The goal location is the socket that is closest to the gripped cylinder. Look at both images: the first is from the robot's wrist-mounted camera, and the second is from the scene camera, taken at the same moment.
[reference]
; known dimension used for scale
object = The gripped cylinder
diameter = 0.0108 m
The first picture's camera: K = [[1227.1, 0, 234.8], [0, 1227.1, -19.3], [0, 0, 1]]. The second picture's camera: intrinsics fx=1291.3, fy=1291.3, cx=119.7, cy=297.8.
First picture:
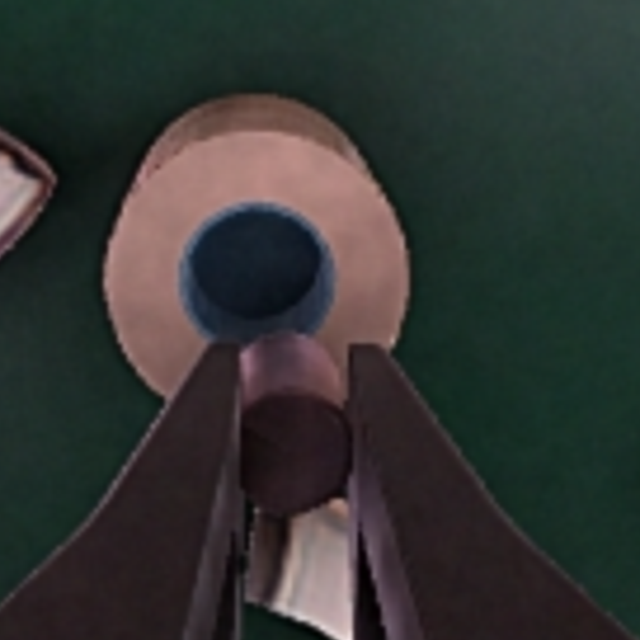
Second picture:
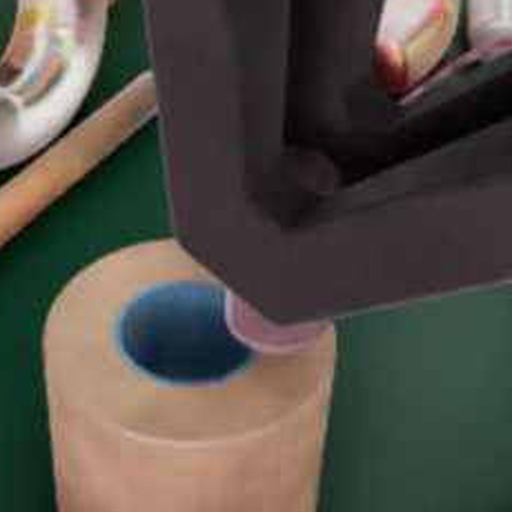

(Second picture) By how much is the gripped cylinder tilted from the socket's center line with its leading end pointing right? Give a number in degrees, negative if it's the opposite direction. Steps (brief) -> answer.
Leading end at (277, 322)
10 mm back along its center line: (281, 247)
If it were straight, that would be at (283, 248)
The difference has a component of 2.4 px left
At about 10.26 px/mm, that's 2.4 / 10.26 = 0.2 mm
Its rear end leans asin(0.2 / 10) = 1° that way, so its leading end points right
Final answer: 1
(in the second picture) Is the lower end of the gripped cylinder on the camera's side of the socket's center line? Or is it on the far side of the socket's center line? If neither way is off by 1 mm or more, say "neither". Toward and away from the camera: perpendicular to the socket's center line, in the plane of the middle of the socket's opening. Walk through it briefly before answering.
The second picture: leading end at (277, 322), socket at (188, 331)
The first picture: leading end at (284, 383), socket at (257, 280)
Let g be the gap along the axis, d the offset away from the second picture's camera, and s the offset to the right in the second picture
s ≈ 9.3 mm
In the second picture it looks 1.1 mm out along the axis: 0.71 g + 0.7 d - 0.03 s = 1.1
In the first picture it looks 2.2 mm across the axis (right is positive): 0.88 d + 0.47 s = 2.2
Solving: g = 4.4 mm, d = -2.5 mm
Final answer: Camera's side
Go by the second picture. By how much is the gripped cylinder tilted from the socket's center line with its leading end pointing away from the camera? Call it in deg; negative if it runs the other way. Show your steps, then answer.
If it were straight, the gripped cylinder would be seen about 46° from end-on
It's seen about 47° from end-on
Its rear end leans 47 - 46 = 1° away from the camera, so its leading end points towards the camera
Final answer: -1
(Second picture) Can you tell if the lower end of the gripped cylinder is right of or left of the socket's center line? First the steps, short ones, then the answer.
Leading end at (277, 322), socket at (188, 331)
Gap along the axis ≈ 4.4 mm
Pushed straight in, it lands at (275, 352)
Its miss has a component of 87.2 px right
Scale that way ≈ 9.4 px/mm
Offset = 87.2 / 9.4 = 9.3 mm
Final answer: Right
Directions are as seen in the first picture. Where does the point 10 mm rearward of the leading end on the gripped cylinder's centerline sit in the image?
(288, 418)
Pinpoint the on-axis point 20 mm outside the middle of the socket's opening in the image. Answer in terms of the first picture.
(260, 340)
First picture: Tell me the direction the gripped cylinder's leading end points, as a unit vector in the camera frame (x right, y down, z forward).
[0.01, 0.01, 1.00]
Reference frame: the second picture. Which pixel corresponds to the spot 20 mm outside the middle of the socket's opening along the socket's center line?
(191, 184)
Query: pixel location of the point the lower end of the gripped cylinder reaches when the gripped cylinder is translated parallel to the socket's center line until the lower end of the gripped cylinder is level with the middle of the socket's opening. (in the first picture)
(283, 368)
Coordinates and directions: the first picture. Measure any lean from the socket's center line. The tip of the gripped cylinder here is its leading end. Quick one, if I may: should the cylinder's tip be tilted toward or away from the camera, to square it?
Toward
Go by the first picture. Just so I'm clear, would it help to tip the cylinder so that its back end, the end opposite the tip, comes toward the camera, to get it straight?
No
